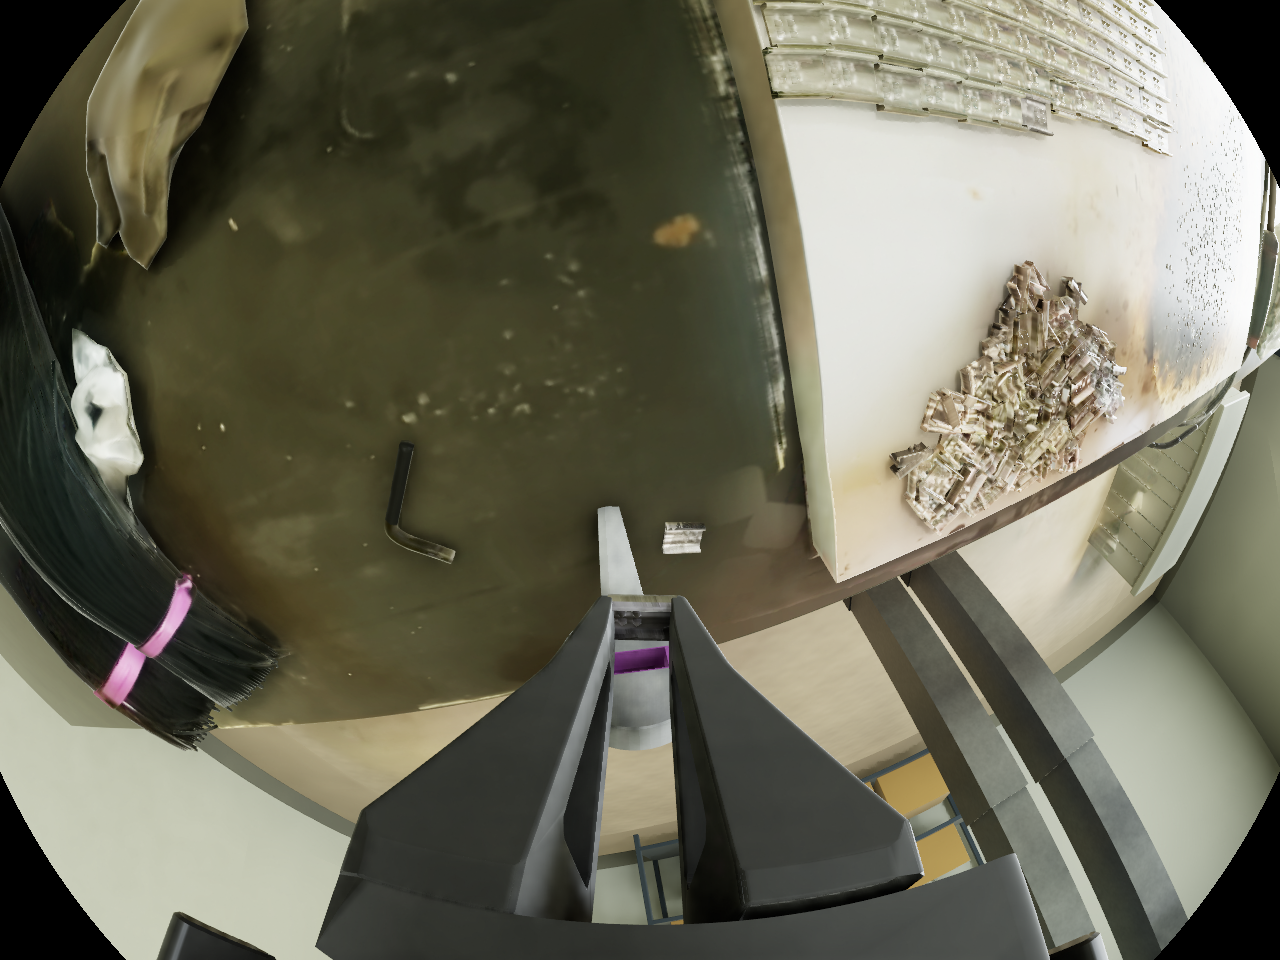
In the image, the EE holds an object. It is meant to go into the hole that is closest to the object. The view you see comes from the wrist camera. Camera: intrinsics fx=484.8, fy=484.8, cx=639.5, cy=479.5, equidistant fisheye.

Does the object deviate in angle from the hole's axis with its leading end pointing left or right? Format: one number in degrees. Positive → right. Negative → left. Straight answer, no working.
-1
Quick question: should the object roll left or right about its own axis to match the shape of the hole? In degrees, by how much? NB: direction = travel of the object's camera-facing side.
Right, 10 deg
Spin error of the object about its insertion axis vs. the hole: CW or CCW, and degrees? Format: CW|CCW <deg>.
CW 10
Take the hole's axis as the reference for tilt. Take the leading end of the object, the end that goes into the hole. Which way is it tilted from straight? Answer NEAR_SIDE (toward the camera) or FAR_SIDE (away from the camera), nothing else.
FAR_SIDE
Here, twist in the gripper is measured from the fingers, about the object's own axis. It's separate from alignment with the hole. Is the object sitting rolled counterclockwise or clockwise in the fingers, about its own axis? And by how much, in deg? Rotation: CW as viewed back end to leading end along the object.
Clockwise, 1 deg
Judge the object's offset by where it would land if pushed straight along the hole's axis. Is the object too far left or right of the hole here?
right
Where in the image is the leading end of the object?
(642, 635)
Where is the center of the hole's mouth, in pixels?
(633, 661)
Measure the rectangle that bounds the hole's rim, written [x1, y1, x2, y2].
[597, 647, 669, 675]
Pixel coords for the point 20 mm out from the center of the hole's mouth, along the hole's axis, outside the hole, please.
(630, 610)
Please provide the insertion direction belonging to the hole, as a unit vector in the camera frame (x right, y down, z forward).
[0.02, 0.84, 0.55]
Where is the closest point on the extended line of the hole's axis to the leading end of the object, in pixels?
(631, 632)
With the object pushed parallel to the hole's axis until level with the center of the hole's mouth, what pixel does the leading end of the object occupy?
(643, 663)
